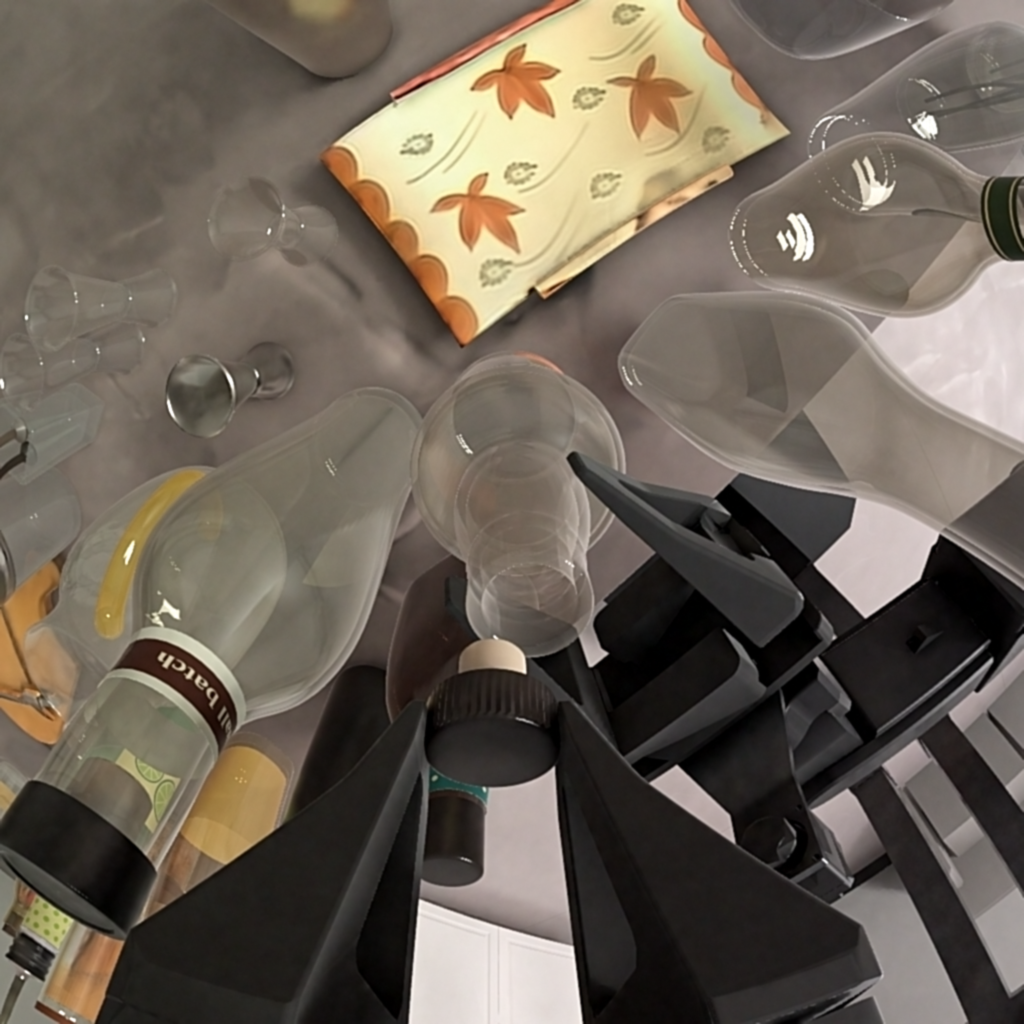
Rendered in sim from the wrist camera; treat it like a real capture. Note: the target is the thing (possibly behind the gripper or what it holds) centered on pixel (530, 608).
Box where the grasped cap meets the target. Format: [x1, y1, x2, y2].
[360, 520, 670, 830]
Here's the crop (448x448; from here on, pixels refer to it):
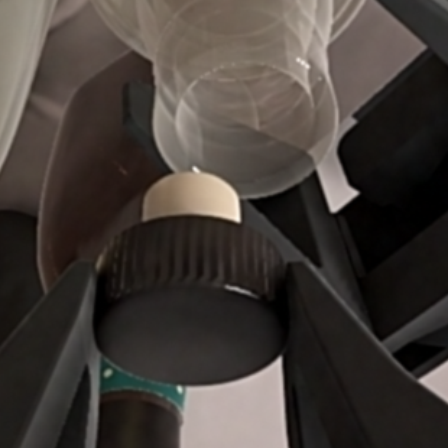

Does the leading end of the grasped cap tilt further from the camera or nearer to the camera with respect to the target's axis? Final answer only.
Nearer

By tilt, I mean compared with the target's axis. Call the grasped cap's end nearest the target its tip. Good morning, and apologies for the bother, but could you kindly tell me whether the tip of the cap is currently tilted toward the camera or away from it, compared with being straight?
Toward

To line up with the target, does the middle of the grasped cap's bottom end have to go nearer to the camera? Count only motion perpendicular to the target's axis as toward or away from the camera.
Yes

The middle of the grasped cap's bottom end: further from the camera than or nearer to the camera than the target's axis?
Further
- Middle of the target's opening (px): (246, 127)
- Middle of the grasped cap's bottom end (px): (191, 201)
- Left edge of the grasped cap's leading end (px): (144, 202)
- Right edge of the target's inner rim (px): (317, 124)
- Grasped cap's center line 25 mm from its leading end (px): (191, 328)
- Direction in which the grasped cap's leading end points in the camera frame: [-0.02, -0.52, 0.86]
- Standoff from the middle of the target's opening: 5 mm
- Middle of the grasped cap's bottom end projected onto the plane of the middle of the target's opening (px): (191, 183)
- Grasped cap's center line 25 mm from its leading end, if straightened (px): (189, 313)
